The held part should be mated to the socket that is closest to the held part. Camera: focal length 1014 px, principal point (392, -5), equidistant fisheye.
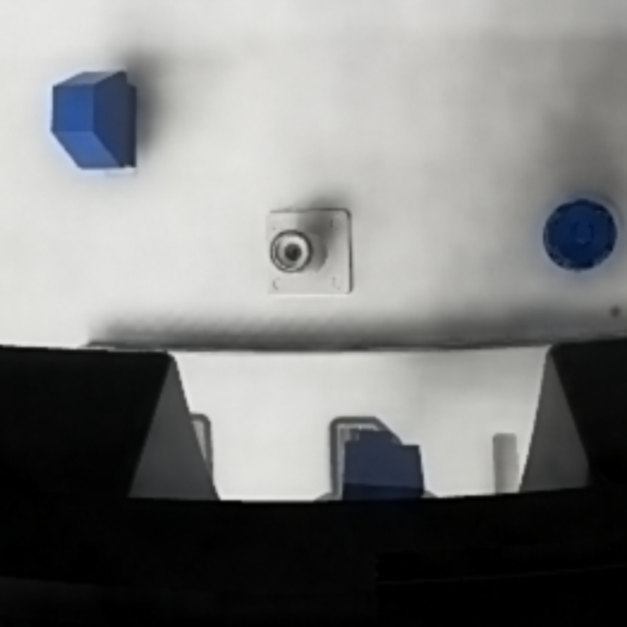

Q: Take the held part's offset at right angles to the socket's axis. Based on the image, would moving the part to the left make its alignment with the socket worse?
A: No

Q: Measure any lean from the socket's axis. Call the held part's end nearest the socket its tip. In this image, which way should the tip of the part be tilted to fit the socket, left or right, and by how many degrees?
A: Right, 9 degrees

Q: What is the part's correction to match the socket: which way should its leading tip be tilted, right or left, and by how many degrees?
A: Right, 9 degrees

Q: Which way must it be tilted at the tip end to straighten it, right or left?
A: right

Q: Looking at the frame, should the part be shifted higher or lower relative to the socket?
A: Lower

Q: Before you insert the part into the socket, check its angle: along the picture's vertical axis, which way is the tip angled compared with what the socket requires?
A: Up
